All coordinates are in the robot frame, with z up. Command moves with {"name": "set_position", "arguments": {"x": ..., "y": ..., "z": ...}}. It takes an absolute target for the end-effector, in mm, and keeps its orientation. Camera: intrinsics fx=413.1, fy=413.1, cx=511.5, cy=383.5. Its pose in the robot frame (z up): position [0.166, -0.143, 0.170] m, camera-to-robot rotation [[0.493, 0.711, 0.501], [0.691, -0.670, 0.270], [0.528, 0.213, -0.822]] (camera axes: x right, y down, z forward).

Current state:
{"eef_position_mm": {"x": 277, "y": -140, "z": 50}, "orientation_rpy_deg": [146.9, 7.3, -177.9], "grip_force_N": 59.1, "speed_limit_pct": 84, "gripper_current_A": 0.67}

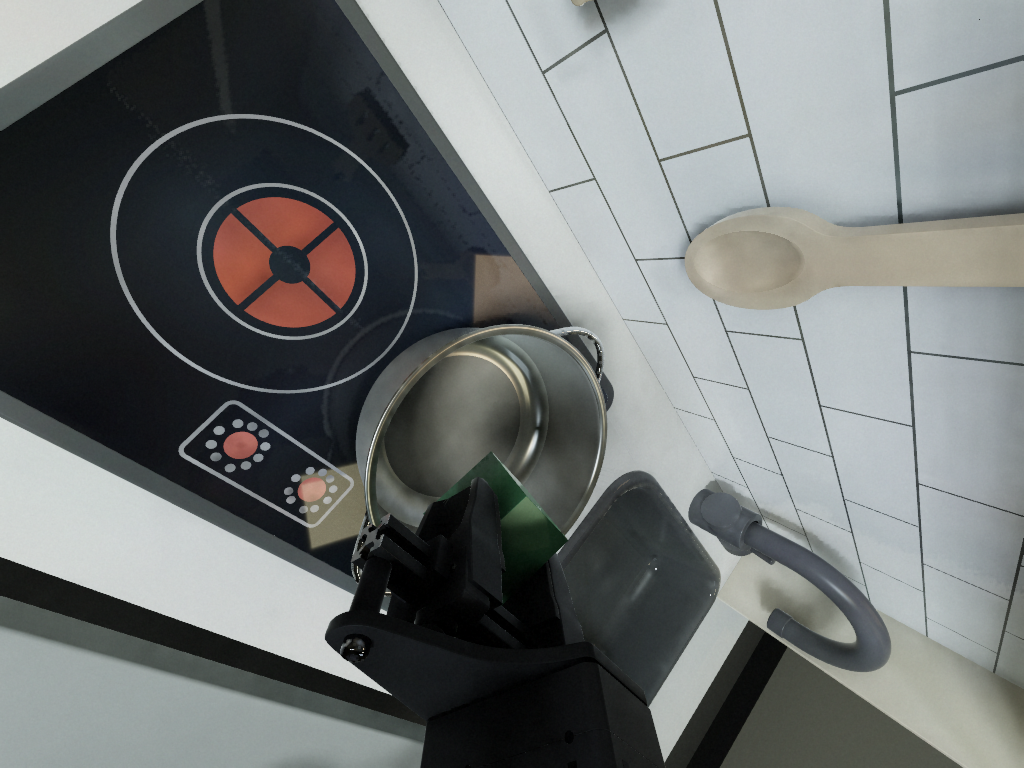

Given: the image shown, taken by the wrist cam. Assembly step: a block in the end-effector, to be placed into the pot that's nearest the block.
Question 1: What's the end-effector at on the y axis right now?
-140 mm
